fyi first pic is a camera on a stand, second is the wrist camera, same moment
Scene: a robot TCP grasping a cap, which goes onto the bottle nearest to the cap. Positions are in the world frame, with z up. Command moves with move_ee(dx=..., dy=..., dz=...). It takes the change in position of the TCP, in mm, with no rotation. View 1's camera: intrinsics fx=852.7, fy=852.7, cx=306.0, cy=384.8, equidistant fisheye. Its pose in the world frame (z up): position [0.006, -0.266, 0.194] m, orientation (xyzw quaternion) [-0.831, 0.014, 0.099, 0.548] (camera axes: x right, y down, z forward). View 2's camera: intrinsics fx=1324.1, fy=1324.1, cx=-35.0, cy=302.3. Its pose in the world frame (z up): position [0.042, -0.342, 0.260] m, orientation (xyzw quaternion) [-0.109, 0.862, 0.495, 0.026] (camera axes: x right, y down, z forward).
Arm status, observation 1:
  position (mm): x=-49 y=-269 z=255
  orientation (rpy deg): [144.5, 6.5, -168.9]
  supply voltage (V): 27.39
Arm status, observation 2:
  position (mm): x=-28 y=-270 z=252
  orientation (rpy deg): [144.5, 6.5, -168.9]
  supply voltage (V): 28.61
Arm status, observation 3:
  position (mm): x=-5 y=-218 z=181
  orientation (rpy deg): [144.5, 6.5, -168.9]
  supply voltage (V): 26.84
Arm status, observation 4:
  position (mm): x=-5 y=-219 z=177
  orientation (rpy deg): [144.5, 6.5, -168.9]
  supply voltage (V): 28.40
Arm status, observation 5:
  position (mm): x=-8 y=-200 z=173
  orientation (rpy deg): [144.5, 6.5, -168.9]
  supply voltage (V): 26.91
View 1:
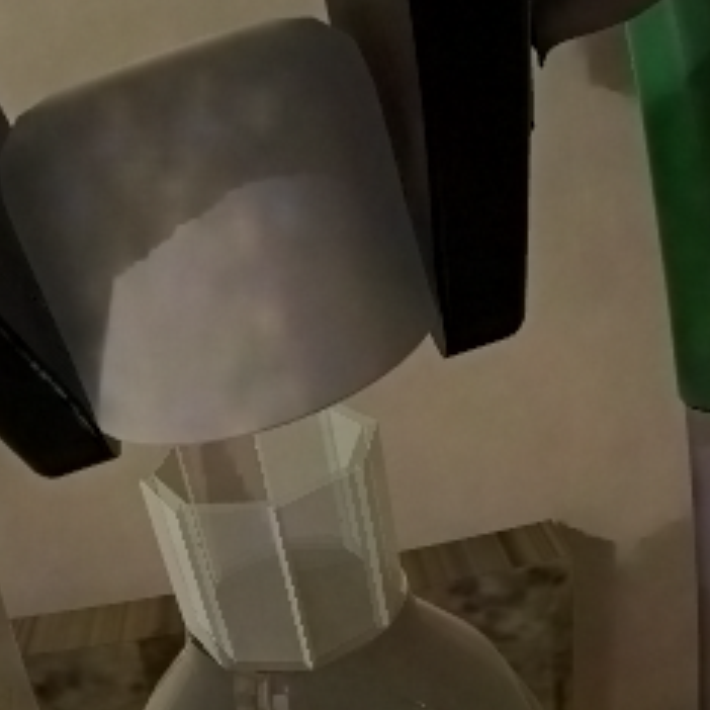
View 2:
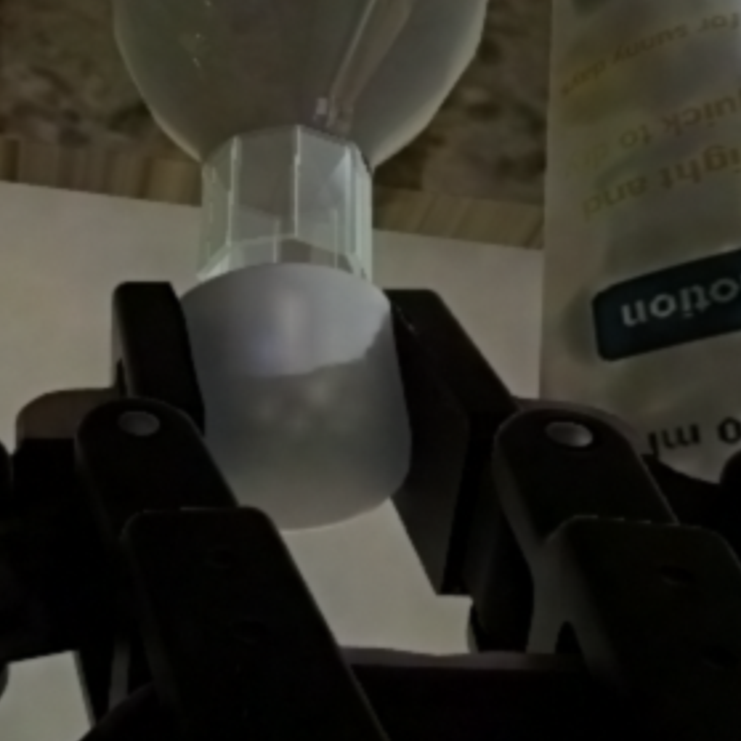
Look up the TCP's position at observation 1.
x=-49 y=-269 z=255
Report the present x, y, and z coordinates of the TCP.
x=-8 y=-200 z=173
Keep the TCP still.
move_ee(dx=0, dy=0, dz=0)
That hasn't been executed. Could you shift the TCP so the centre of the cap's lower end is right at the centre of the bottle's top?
move_ee(dx=-4, dy=9, dz=-14)
